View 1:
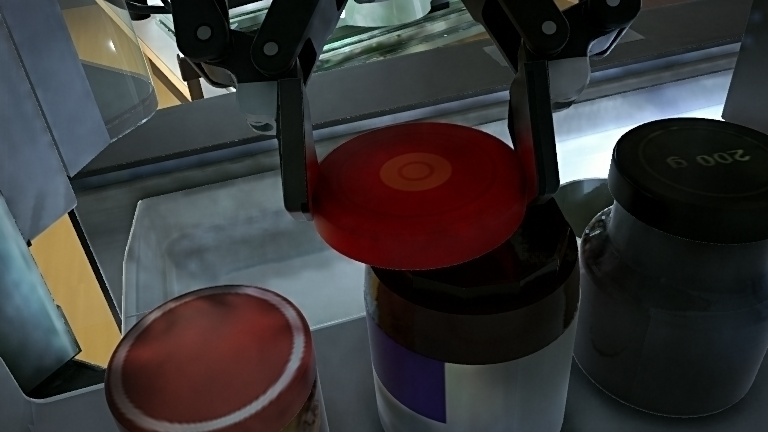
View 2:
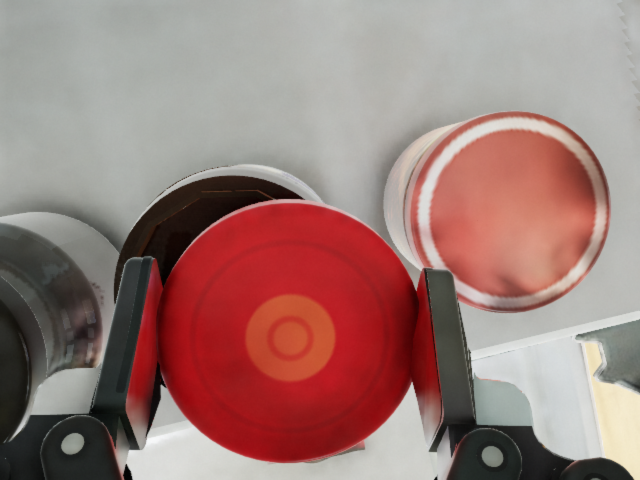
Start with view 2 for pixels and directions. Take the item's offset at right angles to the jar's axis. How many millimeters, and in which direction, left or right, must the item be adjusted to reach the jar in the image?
14.9 mm, left
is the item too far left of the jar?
no
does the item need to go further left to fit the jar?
yes
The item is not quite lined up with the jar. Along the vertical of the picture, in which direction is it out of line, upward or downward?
Downward
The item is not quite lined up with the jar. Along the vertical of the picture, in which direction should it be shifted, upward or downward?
Upward
